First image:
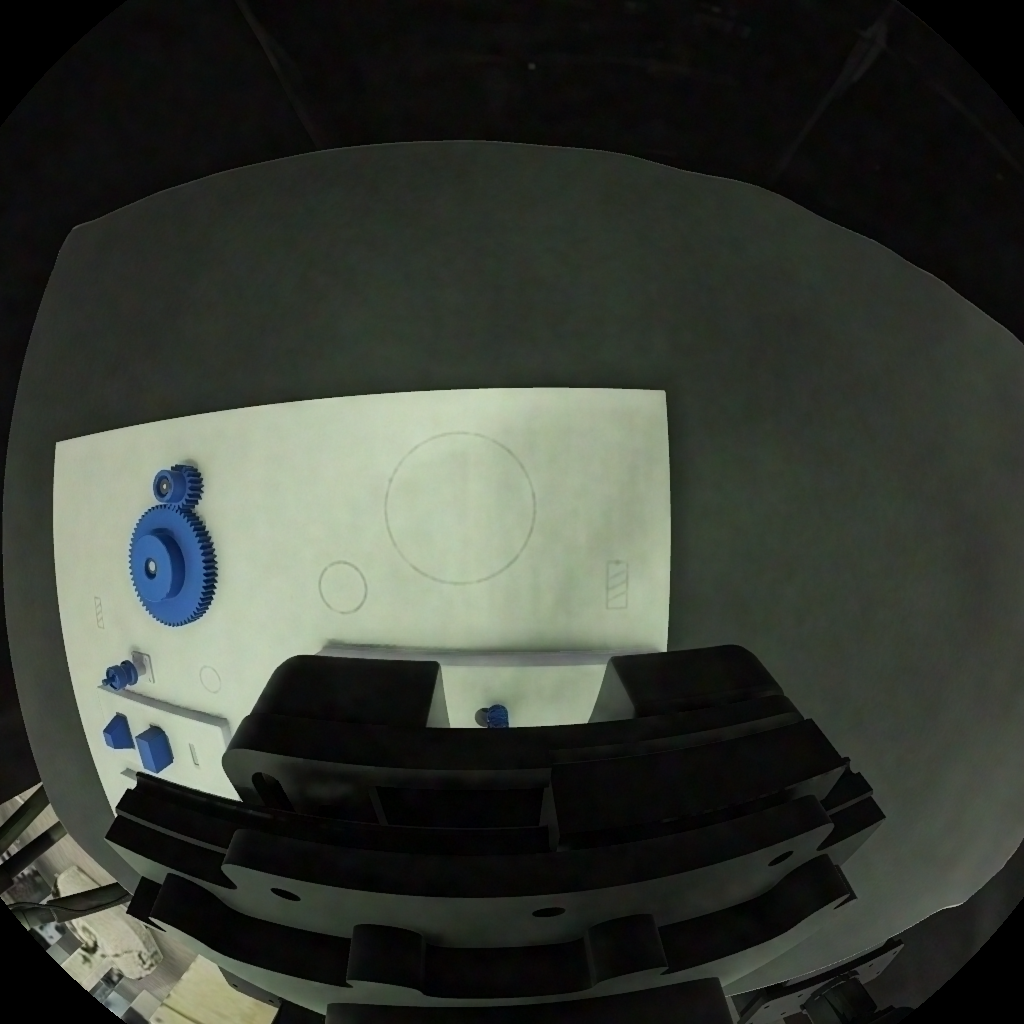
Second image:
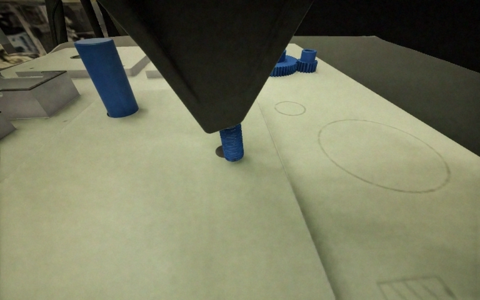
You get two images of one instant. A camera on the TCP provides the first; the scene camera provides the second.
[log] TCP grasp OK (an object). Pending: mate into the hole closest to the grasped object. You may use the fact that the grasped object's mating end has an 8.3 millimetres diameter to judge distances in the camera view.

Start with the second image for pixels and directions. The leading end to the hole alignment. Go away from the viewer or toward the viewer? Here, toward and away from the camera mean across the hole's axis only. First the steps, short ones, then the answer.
The second image: leading end at (234, 154), hole at (225, 150)
The first image: leading end at (497, 712), hole at (485, 717)
Let g be the gap along the axis, d the offset away from the second image's camera, and s the offset to the right in the second image
s ≈ 3.4 mm
In the second image it looks -1.8 mm out along the axis: 0.77 g + 0.64 d - 0.02 s = -1.8
In the first image it looks 4.0 mm across the axis (right is positive): -0.99 d - 0.16 s = 4.0
Solving: g = 1.6 mm, d = -4.6 mm
Final answer: Away

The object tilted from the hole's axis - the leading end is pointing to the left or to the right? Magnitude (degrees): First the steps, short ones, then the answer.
Leading end at (234, 154)
10 mm back along its center line: (231, 136)
If it were straight, that would be at (233, 134)
The difference has a component of 2.4 px to the left
At about 2.62 px/mm, that's 2.4 / 2.62 = 0.9 mm
Its back end leans asin(0.9 / 10) = 5° that way, so its leading end points to the right
Final answer: Right, 5°

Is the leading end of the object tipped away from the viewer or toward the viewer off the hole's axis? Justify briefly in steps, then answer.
If it were straight, the object would be seen about 49° from end-on
It's seen about 45° from end-on
Its back end leans 49 - 45 = 4° toward the viewer, so its leading end points away from the viewer
Final answer: Away

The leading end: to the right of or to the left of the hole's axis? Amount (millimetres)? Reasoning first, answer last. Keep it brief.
Leading end at (234, 154), hole at (225, 150)
Gap along the axis ≈ 1.5 mm
Pushed straight in, it lands at (234, 157)
Its miss has a component of 8.0 px to the right
Scale that way ≈ 2.33 px/mm
Offset = 8.0 / 2.33 = 3.4 mm
Final answer: Right, 3.4 mm
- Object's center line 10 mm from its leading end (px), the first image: (497, 725)
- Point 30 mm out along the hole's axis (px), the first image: (478, 755)
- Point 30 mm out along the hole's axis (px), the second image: (221, 82)
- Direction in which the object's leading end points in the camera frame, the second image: [0.09, 0.71, 0.70]
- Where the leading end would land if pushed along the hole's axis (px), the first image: (497, 710)

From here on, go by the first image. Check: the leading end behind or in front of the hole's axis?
In front

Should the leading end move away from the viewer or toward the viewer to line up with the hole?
Away
